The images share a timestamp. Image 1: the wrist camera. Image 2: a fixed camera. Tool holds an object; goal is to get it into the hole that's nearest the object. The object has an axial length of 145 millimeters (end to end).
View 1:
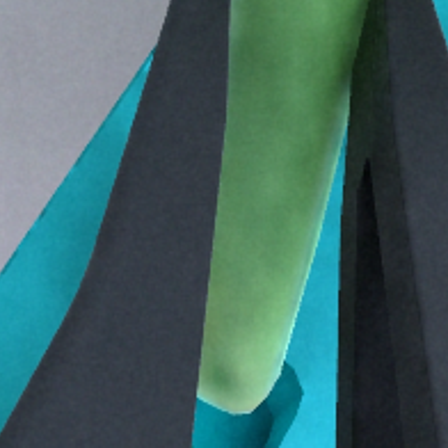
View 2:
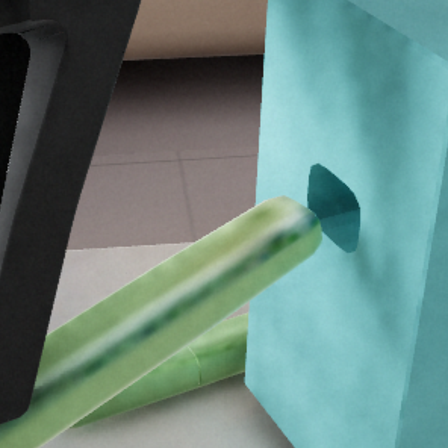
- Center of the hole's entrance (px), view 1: (219, 388)
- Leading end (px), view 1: (217, 373)
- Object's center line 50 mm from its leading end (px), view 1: (263, 116)
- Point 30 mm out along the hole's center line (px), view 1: (266, 330)
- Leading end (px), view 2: (304, 217)
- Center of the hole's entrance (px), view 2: (332, 207)
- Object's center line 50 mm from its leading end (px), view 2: (90, 358)
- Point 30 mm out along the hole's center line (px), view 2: (198, 243)
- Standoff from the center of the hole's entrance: 7.7 mm
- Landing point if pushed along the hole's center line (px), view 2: (336, 208)
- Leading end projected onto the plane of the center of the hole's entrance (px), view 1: (206, 386)

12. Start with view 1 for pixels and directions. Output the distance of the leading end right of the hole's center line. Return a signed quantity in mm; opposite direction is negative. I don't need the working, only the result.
-1.5

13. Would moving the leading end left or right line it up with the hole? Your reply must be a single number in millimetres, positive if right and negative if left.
1.5

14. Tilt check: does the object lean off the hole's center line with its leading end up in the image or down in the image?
Down

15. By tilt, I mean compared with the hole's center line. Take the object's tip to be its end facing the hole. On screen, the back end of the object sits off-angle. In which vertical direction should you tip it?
Down

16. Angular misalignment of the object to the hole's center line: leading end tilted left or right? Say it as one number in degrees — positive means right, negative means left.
4

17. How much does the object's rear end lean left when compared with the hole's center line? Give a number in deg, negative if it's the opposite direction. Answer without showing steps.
4
